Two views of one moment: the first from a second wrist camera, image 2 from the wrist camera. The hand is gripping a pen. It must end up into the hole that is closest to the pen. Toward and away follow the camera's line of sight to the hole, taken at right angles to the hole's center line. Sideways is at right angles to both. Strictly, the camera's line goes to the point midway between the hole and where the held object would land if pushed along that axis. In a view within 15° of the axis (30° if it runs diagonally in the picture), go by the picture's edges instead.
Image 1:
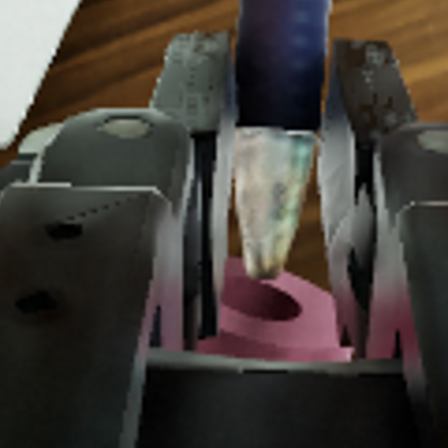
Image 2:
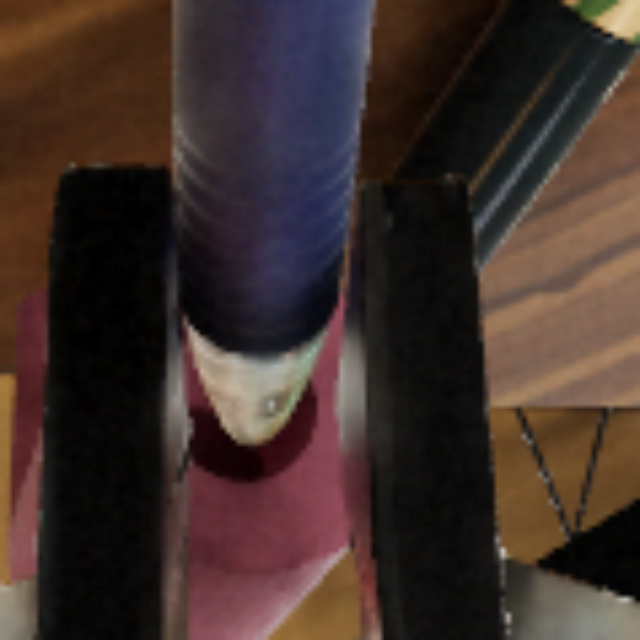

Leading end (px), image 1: (263, 278)
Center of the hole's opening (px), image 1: (254, 297)
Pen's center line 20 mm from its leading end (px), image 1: (276, 115)
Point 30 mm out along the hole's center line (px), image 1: (326, 71)
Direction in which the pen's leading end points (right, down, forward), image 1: [-0.07, 1.00, 0.02]
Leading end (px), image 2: (253, 424)
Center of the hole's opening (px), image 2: (241, 403)
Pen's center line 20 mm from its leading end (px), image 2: (259, 276)
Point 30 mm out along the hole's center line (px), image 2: (350, 219)
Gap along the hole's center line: 4.0 mm
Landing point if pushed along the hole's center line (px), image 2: (240, 443)
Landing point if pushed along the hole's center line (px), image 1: (254, 307)

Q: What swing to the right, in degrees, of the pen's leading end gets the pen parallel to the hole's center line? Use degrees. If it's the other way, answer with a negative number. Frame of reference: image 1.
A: -13

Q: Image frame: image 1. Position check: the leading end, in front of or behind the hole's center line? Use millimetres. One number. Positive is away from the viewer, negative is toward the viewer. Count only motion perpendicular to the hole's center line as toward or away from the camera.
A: -3.4

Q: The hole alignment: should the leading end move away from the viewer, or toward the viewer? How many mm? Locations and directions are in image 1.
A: 3.4 mm away

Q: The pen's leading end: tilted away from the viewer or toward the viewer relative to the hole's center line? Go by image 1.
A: Toward

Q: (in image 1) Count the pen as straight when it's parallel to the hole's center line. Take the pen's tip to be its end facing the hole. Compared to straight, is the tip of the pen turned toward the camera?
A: Yes

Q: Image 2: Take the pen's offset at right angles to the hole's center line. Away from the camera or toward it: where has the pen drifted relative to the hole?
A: Toward it
